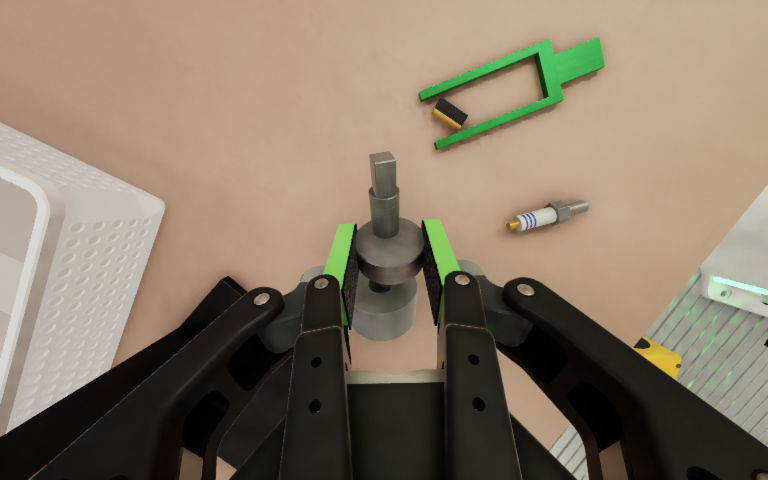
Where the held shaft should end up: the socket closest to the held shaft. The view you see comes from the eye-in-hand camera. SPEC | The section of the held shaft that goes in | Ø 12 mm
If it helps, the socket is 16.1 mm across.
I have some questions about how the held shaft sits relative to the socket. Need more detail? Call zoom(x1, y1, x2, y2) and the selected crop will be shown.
zoom(350, 200, 470, 320)
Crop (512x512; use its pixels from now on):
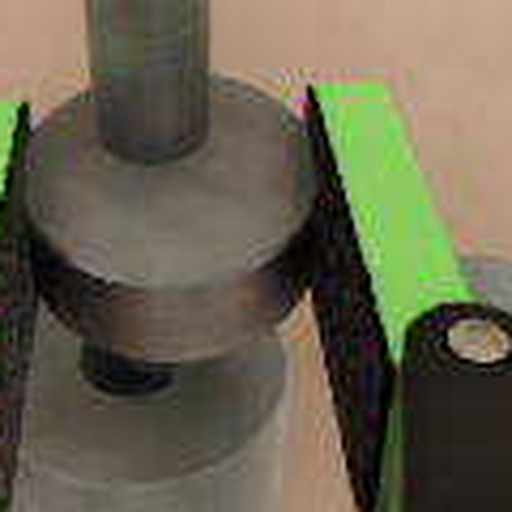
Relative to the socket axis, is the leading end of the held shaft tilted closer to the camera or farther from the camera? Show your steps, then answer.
Leading end at (162, 343)
50 mm back along its center line: (151, 91)
If it were straight, that would be at (156, 52)
The difference has a component of 33.9 px closer to the camera
At about 3.98 px/mm, that's 33.9 / 3.98 = 8.5 mm
Its tail end leans asin(8.5 / 50) = 10° that way, so its leading end points farther from the camera
Final answer: farther
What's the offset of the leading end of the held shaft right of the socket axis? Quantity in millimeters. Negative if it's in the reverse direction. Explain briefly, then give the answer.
Leading end at (162, 343), socket at (131, 357)
Gap along the axis ≈ 2.6 mm
Pushed straight in, it lands at (162, 355)
Its miss has a component of 31.2 px right
Scale that way ≈ 6.46 px/mm
Offset = 31.2 / 6.46 = 4.8 mm
Final answer: +4.8
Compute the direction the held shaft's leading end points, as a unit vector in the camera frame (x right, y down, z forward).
[0.04, 0.72, 0.70]
